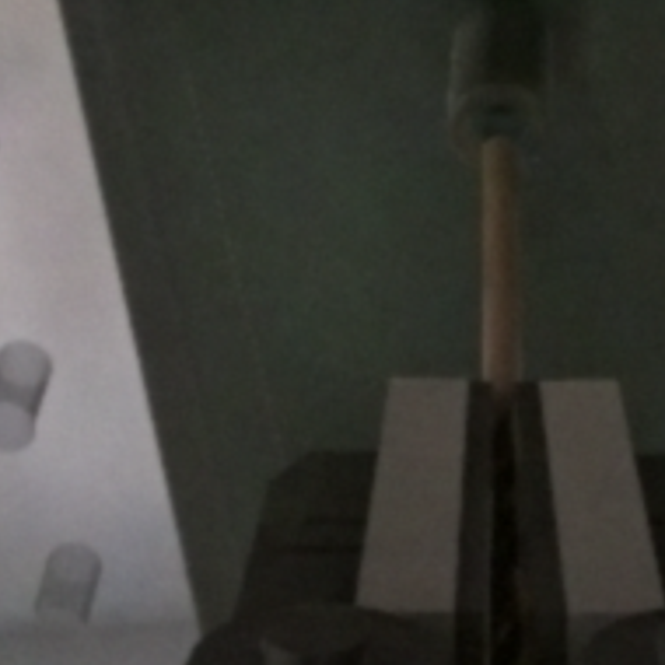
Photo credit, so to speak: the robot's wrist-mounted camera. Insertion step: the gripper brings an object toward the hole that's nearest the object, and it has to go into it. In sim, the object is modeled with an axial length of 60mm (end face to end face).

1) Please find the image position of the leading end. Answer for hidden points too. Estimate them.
(500, 147)
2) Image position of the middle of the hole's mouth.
(499, 131)
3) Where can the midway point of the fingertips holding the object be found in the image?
(504, 563)
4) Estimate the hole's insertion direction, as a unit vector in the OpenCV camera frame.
[0.01, -0.52, 0.85]
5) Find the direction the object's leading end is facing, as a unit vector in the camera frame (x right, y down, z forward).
[-0.02, -0.60, 0.80]
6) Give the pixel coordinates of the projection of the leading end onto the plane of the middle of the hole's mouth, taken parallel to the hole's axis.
(501, 129)
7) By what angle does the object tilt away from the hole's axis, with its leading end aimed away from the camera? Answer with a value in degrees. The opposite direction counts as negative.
-6
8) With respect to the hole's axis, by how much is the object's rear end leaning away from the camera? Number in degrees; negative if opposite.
6
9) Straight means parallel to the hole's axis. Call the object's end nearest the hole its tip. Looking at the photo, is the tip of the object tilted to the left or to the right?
To the left.
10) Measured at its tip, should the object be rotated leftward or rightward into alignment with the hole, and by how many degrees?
Rightward, 2°
